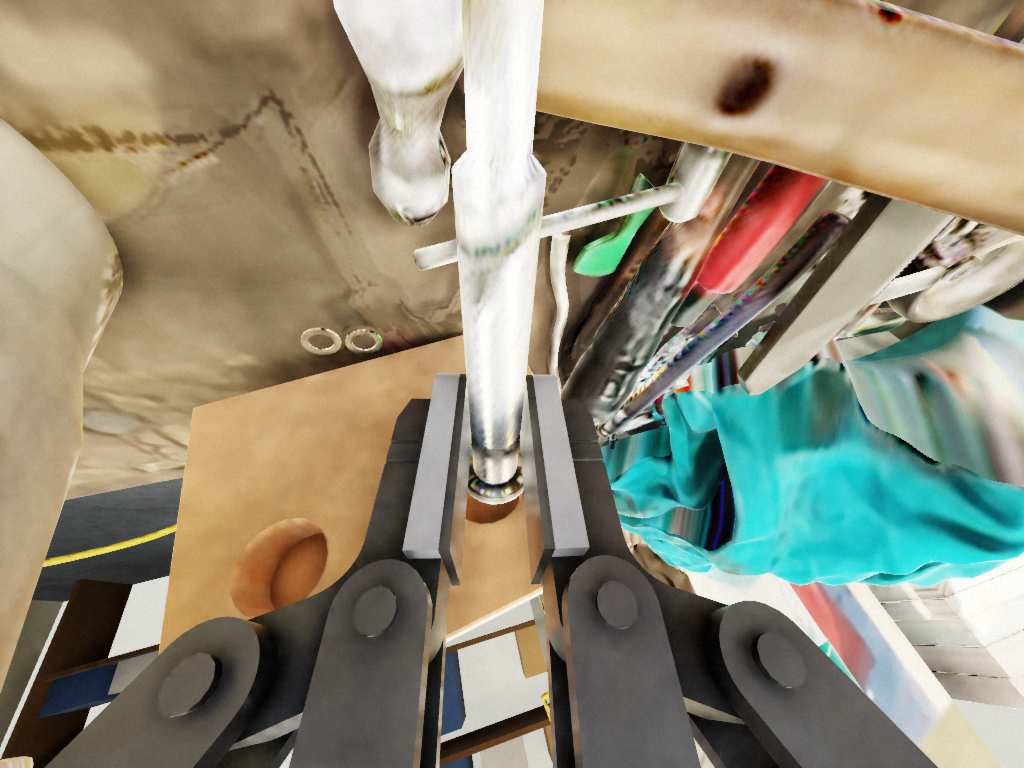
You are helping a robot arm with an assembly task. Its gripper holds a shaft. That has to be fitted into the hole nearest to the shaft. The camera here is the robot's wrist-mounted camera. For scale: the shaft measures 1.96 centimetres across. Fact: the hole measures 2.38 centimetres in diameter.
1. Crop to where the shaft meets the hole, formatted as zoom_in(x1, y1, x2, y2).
zoom_in(350, 250, 690, 590)
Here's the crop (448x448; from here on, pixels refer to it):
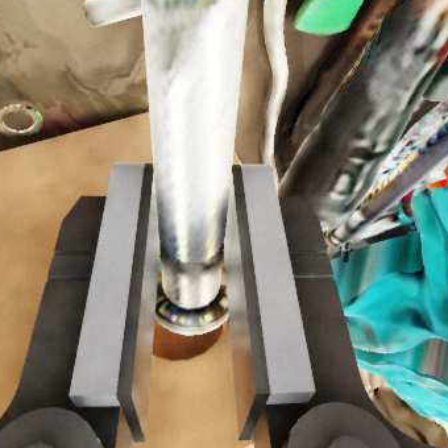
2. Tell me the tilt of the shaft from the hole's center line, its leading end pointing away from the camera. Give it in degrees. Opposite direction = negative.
-8
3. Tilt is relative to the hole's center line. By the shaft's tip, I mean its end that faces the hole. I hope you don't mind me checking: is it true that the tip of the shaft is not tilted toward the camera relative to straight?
No
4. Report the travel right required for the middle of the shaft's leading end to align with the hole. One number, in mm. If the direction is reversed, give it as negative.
-3.1
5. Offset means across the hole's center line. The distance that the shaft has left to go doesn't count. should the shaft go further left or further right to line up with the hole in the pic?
further left
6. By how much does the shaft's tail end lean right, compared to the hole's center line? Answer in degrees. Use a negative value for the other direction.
1
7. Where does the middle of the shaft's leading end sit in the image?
(191, 293)
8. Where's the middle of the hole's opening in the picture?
(178, 307)
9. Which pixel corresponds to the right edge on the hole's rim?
(228, 304)
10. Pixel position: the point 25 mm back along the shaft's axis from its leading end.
(192, 221)
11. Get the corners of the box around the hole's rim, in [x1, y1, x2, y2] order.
[128, 261, 227, 360]
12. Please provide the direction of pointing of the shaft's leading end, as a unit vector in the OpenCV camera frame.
[-0.04, 0.70, 0.71]
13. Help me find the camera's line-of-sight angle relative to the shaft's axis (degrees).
30
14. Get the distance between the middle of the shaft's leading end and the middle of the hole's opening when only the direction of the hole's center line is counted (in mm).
10.0
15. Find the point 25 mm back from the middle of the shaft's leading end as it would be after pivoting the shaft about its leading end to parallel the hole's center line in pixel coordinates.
(190, 239)
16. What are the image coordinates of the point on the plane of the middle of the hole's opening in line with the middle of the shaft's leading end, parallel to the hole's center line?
(191, 309)
